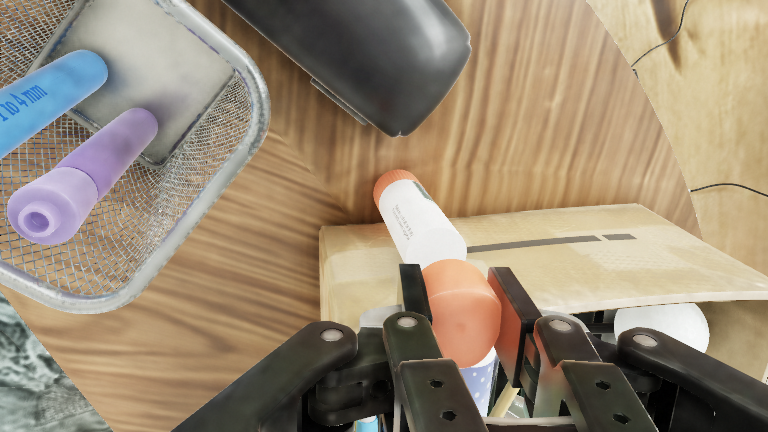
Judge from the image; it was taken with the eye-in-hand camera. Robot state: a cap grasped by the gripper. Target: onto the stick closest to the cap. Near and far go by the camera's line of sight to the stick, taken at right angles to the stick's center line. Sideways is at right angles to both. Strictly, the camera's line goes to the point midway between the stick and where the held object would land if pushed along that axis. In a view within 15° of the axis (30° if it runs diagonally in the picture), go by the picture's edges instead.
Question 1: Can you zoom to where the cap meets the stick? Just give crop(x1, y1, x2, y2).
crop(340, 180, 570, 410)
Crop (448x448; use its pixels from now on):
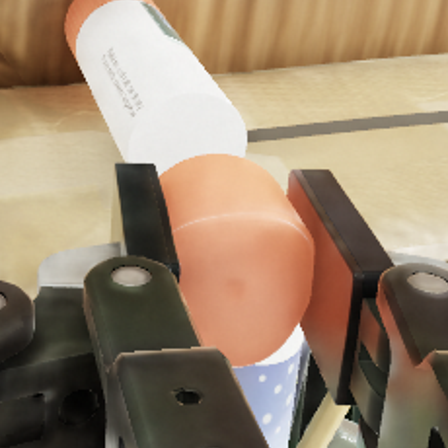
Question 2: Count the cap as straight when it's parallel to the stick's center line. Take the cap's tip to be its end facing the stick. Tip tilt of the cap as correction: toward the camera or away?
As correction, the tip should be tilted 13° toward the camera.
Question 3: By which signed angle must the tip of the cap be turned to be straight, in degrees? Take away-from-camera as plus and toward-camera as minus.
-13°
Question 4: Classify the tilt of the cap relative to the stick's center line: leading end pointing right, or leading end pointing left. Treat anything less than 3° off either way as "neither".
right
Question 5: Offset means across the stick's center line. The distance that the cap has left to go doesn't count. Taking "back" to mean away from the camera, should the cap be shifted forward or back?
back
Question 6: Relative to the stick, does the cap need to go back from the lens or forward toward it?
Back from the lens, 4.0 mm.
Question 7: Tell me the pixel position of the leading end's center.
(213, 227)
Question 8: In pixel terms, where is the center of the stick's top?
(187, 149)
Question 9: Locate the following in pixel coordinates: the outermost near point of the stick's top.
(159, 101)
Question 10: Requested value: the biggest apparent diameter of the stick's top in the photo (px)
125 px
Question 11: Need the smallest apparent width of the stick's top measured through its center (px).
105 px
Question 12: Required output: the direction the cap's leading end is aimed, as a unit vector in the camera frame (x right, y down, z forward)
[-0.01, -0.23, 0.97]
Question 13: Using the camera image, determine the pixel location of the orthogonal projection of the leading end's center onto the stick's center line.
(239, 233)
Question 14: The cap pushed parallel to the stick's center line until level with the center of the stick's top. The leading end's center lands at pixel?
(165, 143)
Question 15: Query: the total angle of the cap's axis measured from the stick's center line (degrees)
14°
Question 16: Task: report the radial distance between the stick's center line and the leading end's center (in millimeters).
5.2 mm
